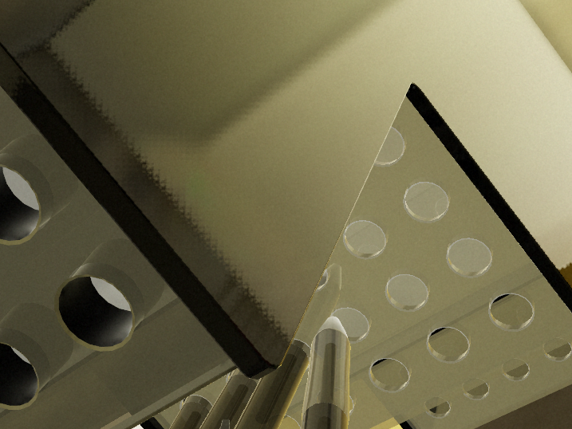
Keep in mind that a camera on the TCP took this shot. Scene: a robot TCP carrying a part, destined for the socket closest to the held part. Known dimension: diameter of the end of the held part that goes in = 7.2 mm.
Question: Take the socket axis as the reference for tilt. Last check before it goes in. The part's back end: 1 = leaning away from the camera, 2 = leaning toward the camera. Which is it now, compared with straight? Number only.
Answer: 2
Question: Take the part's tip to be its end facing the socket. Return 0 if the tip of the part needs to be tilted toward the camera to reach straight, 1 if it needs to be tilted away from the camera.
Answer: 0
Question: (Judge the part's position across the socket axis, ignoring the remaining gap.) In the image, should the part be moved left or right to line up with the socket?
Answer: Right
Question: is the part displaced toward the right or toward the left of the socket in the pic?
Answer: toward the left
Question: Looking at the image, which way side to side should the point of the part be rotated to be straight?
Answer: Right
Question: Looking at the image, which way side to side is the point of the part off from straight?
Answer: Left
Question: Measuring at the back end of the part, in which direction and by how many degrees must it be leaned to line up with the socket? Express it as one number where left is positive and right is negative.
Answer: +8°
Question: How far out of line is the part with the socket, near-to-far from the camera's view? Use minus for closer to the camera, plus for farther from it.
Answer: -1 mm
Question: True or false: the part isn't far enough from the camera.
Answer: True
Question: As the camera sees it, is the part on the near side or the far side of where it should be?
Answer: the near side
